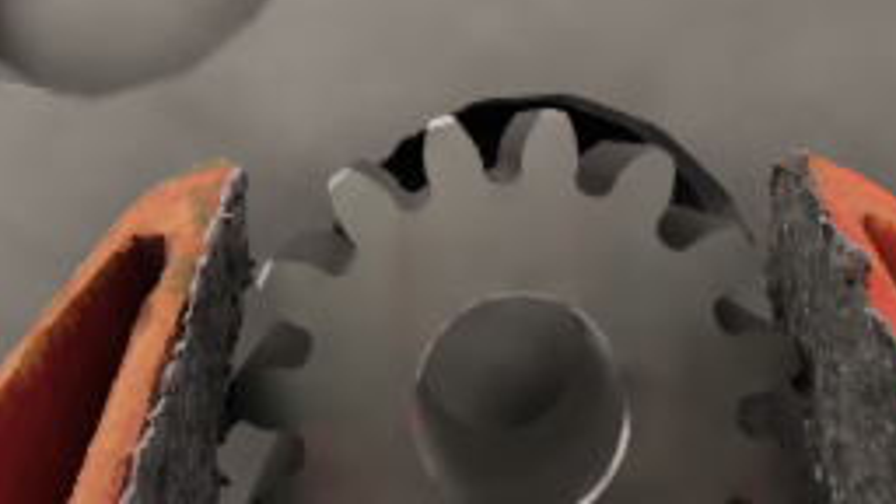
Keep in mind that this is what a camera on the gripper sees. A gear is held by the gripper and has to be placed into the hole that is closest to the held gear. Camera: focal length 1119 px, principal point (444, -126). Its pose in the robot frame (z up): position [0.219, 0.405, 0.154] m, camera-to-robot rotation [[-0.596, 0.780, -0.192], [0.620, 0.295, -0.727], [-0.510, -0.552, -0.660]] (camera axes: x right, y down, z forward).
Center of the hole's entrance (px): (543, 331)
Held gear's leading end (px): (497, 341)
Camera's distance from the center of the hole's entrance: 12.1 cm
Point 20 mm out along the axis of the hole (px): (567, 369)
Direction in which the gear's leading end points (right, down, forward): [-0.02, 0.22, 0.98]
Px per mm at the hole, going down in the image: 10.7
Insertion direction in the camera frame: [-0.02, 0.24, 0.97]
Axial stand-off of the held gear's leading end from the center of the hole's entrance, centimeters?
Can't tell exactly when looking along the axis: probably 0.00 to 1.20 cm. A look from the side would settle it.
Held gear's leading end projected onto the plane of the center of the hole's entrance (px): (492, 330)
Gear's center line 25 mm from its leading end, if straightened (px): (518, 398)
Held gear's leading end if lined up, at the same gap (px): (550, 343)
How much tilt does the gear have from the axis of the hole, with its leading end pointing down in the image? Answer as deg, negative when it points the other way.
-1
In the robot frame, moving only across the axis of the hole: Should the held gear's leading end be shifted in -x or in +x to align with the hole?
-x
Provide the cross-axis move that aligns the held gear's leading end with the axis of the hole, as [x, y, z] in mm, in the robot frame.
[-2.9, 3.2, -2.7]
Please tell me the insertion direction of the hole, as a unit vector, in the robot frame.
[0.01, -0.64, -0.77]
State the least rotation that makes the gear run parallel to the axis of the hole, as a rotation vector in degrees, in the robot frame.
[1, -1, 1]
